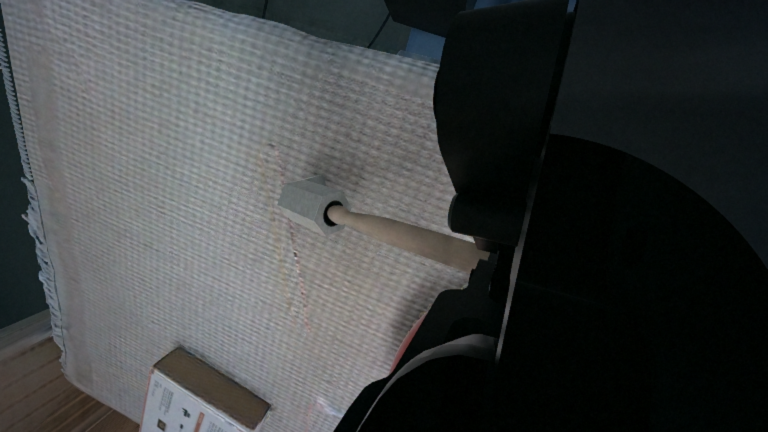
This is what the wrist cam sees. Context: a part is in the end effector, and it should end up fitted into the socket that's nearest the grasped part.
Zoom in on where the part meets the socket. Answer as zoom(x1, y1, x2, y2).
zoom(290, 160, 390, 260)
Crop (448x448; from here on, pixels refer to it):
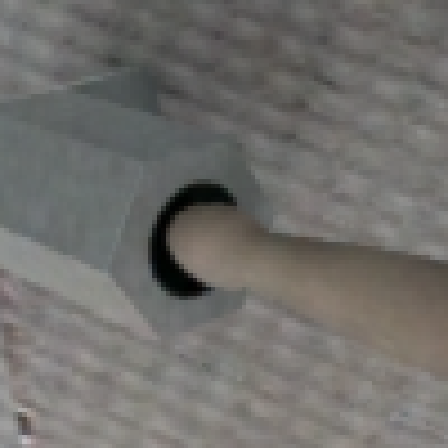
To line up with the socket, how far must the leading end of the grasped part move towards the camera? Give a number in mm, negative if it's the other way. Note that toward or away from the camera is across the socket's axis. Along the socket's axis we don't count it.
-6
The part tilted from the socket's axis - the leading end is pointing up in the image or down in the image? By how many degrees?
2 deg down
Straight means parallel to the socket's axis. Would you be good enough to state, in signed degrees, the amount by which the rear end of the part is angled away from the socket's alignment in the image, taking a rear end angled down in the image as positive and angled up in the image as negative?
-2°
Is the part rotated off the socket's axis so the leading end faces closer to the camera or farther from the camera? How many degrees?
1 deg closer
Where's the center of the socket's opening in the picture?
(197, 240)
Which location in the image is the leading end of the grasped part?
(178, 230)
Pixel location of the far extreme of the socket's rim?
(235, 254)
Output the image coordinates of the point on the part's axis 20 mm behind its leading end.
(261, 258)
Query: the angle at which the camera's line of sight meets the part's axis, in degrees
42
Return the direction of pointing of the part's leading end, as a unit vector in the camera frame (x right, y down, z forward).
[-0.78, -0.23, 0.58]
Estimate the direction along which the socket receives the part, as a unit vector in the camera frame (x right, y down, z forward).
[-0.76, -0.25, 0.60]
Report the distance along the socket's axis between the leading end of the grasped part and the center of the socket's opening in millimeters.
1 mm
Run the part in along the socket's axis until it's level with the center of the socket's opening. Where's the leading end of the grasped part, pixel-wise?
(175, 229)
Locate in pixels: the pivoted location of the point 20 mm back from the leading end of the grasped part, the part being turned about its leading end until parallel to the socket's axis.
(259, 261)
